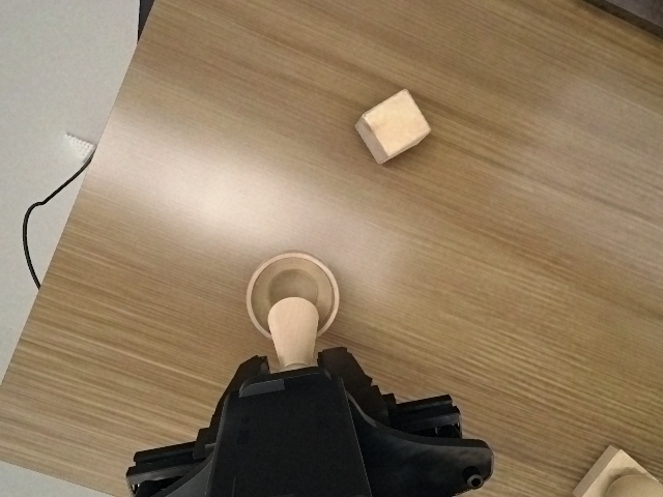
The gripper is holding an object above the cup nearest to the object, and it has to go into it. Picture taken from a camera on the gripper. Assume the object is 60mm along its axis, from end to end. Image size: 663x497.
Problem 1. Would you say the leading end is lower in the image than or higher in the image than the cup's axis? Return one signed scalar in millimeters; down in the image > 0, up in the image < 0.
9
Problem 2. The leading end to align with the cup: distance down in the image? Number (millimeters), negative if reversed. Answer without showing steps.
-9
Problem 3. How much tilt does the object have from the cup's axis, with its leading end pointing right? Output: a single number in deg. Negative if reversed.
-1
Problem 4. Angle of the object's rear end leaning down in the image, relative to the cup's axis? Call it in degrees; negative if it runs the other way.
23
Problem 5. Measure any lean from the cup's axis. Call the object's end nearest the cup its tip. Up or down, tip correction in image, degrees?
Down 23°
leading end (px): (293,318)
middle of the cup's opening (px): (293,298)
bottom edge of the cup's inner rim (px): (293,340)
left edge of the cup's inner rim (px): (250,299)
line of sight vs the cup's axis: 8°
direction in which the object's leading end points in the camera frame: [-0.11, -0.41, 0.90]
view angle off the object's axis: 34°
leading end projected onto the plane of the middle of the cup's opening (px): (293,315)
